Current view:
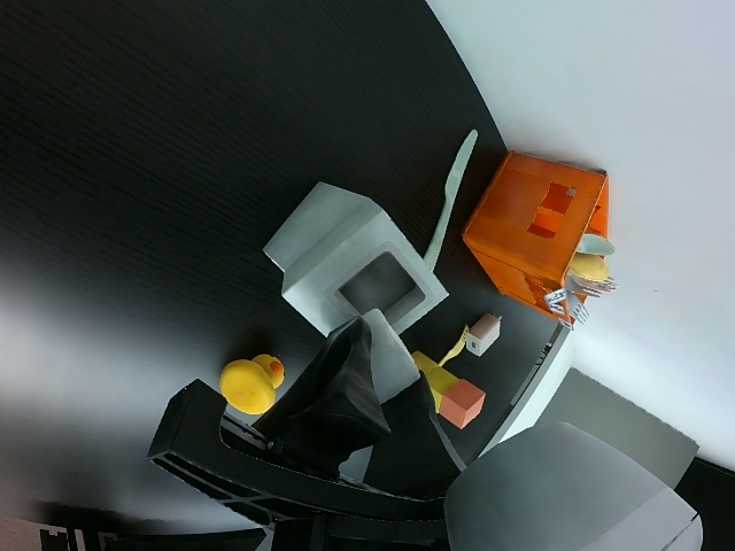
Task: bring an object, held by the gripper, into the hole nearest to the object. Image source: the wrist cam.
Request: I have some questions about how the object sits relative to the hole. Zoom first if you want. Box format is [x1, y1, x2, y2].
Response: [250, 210, 520, 480]
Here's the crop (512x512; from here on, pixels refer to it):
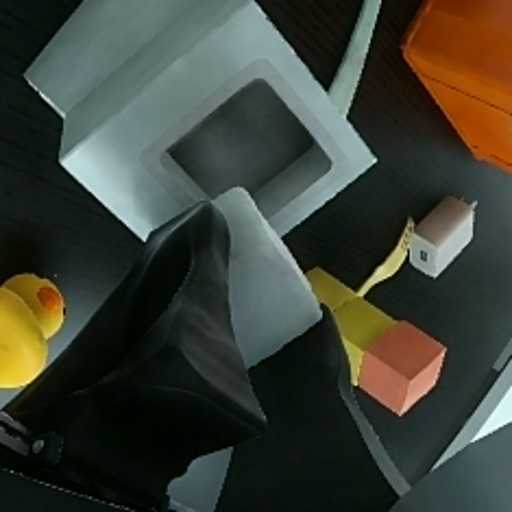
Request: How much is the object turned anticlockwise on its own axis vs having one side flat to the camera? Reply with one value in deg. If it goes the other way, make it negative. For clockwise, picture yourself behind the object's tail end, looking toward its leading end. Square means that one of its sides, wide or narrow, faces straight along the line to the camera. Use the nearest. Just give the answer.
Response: 11.5
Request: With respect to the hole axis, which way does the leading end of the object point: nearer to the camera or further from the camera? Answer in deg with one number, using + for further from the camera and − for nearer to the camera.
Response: 1.7
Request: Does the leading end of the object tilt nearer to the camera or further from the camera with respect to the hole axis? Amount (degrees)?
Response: Further, 1.7 degrees
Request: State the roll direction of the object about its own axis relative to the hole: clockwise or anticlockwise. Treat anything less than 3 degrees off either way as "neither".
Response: Clockwise
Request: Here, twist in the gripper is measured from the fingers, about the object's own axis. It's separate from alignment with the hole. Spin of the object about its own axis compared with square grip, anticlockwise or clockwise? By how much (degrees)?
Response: Clockwise, 9.5 degrees
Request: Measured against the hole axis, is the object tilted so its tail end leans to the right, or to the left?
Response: Right
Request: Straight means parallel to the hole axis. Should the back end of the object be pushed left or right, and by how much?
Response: Left, 3.6°
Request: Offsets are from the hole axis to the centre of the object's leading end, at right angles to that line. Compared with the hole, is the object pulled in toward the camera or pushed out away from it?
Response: Pushed out
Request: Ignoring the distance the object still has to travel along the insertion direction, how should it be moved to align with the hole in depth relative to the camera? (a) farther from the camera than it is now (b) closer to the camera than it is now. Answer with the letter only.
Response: b
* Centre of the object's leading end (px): x=219, y=256
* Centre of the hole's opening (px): x=248, y=162
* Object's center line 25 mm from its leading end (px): x=242, y=307
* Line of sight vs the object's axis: 33.5 degrees
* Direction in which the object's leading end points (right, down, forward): [-0.23, -0.32, 0.92]
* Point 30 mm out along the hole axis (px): x=276, y=218
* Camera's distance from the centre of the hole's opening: 17.0 cm
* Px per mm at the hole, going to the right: 3.7
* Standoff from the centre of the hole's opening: 8.2 mm
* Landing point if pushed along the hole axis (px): x=214, y=240
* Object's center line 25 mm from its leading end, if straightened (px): x=237, y=312
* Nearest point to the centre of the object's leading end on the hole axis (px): x=255, y=176
